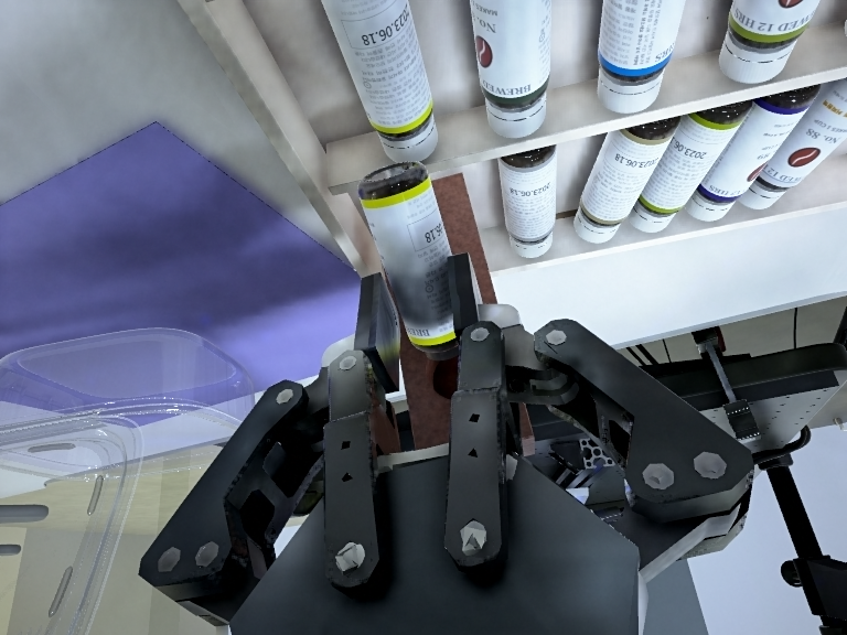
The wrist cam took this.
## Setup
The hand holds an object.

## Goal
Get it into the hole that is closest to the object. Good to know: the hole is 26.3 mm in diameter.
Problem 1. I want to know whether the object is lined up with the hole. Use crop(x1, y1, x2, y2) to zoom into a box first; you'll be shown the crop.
crop(310, 110, 680, 480)
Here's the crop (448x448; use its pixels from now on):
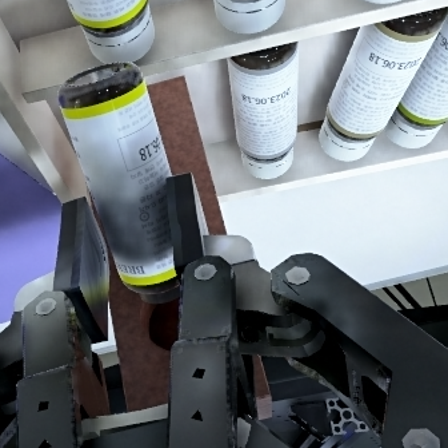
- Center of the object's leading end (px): (164, 288)
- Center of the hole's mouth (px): (181, 311)
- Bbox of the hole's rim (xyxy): [140, 273, 222, 352]
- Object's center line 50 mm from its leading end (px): (117, 140)
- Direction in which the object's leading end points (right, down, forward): [0.28, 0.84, 0.46]
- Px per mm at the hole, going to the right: 3.1
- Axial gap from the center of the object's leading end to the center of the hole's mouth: 8.7 mm
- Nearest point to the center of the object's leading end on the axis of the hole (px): (177, 302)
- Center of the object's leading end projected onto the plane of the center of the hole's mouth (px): (168, 298)
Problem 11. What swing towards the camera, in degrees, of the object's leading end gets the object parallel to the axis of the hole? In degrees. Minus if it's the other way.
-36
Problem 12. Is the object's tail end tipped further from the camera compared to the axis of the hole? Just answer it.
Yes
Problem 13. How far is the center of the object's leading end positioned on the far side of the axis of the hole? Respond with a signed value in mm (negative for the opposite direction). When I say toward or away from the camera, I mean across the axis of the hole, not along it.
5.9
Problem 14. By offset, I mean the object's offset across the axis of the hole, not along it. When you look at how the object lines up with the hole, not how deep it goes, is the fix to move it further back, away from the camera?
No
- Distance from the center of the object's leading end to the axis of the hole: 6.2 mm
